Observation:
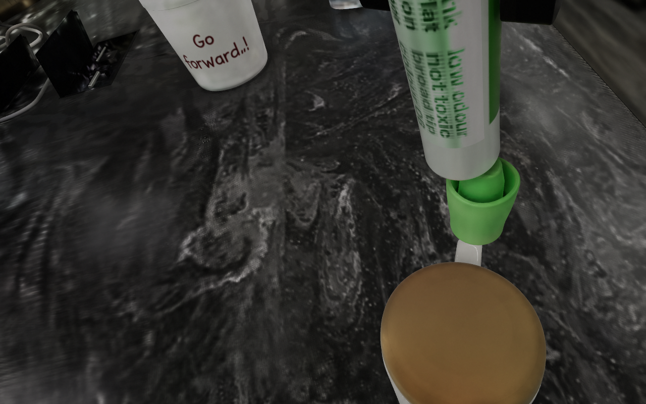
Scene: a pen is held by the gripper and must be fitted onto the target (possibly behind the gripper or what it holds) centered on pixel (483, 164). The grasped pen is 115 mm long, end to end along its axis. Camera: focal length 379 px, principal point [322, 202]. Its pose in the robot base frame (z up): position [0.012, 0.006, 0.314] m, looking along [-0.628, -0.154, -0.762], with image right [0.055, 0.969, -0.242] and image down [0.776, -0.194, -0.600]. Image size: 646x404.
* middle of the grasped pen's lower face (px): [461, 150]
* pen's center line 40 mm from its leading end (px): [447, 27]
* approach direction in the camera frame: [0.24, 0.60, 0.76]
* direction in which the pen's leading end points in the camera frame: [0.36, 0.42, 0.83]
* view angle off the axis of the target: 42°
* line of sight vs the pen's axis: 32°
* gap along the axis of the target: 3.5 mm
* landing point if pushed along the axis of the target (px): [460, 159]
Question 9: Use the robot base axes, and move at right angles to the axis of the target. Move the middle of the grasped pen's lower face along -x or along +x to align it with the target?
+x
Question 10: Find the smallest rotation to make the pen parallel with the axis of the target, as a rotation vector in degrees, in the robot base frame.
[-8, -10, 0]
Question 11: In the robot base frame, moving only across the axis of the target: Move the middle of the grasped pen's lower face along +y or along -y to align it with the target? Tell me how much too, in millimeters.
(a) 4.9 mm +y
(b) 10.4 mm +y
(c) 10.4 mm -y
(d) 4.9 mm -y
a
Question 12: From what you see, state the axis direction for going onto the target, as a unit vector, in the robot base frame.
[0.00, 0.00, -1.00]
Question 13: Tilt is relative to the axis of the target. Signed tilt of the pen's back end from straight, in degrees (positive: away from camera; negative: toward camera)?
-12°
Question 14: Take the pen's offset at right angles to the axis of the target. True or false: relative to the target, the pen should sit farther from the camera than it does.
False
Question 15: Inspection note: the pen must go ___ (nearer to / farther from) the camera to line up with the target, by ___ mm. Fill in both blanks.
Nearer to, 1.4 mm
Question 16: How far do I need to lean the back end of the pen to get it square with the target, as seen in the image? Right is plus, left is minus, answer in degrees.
4°
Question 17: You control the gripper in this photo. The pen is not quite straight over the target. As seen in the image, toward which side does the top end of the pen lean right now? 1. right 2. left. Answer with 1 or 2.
2
